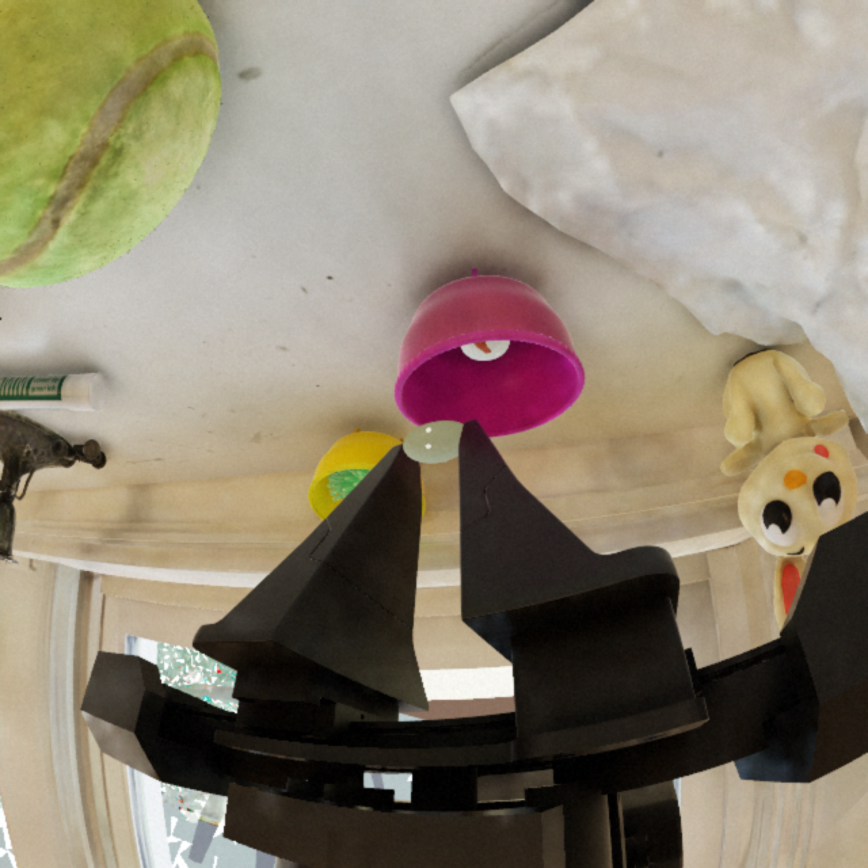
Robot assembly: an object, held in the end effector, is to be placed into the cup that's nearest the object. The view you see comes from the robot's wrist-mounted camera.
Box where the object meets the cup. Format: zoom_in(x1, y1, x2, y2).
zoom_in(180, 130, 660, 610)
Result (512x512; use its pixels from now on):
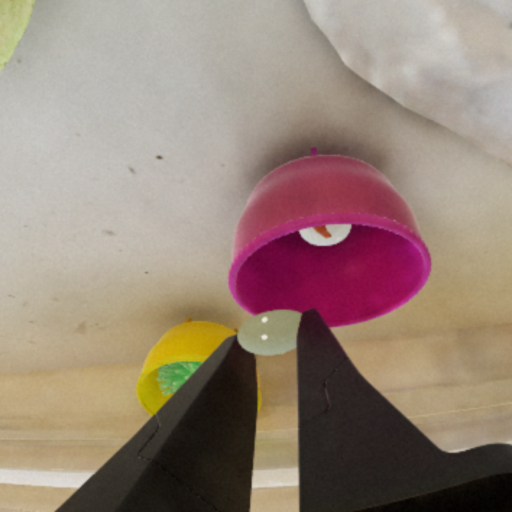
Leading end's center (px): [272, 322]
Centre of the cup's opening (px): [331, 284]
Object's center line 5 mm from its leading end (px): [275, 339]
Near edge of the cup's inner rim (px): [332, 225]
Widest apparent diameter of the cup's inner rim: 189 px
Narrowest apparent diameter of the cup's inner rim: 100 px
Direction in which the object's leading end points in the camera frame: [-0.17, -0.89, 0.41]
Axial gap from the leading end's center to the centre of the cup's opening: 11.1 mm
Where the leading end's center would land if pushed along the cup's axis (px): [270, 287]
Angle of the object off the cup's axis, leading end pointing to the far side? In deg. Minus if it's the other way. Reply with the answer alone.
-2.2
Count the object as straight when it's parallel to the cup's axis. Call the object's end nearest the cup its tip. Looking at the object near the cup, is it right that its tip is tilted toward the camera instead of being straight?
Yes
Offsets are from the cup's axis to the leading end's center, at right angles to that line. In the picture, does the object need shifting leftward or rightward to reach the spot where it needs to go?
It needs shifting rightward.
